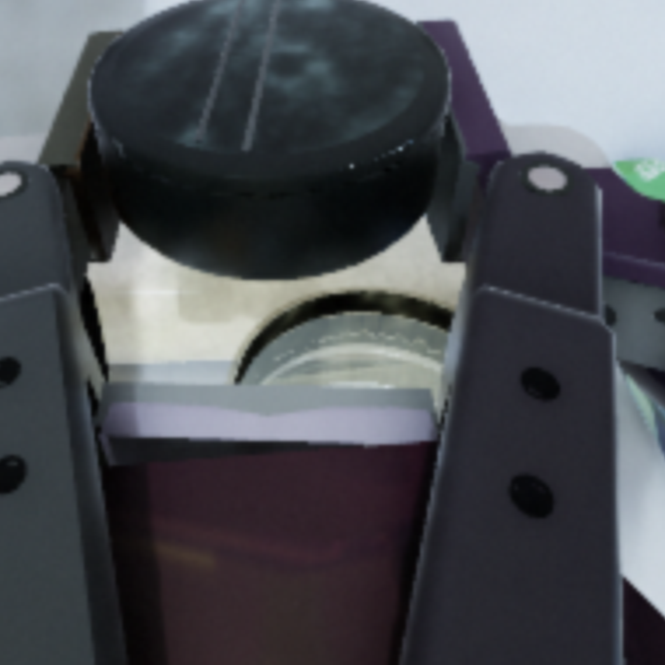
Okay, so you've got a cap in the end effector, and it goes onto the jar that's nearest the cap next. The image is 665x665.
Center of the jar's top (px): [386, 398]
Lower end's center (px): [268, 158]
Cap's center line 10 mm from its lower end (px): [266, 110]
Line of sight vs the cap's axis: 51 degrees
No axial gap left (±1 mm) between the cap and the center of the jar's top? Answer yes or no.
No
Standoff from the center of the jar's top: 25 mm
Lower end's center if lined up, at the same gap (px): [399, 269]
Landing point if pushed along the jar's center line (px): [270, 271]
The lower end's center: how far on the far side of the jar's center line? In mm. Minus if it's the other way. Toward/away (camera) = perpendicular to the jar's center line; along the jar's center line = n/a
26
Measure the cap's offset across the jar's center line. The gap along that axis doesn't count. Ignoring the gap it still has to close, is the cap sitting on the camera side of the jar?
No
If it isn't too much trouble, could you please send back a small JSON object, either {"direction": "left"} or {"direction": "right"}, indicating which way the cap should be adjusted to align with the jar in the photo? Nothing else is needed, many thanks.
{"direction": "right"}
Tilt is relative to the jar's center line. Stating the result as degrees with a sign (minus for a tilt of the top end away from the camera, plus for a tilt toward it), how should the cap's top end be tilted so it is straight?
-8°
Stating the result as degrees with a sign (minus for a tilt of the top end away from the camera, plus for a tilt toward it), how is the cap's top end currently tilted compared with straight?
+8°
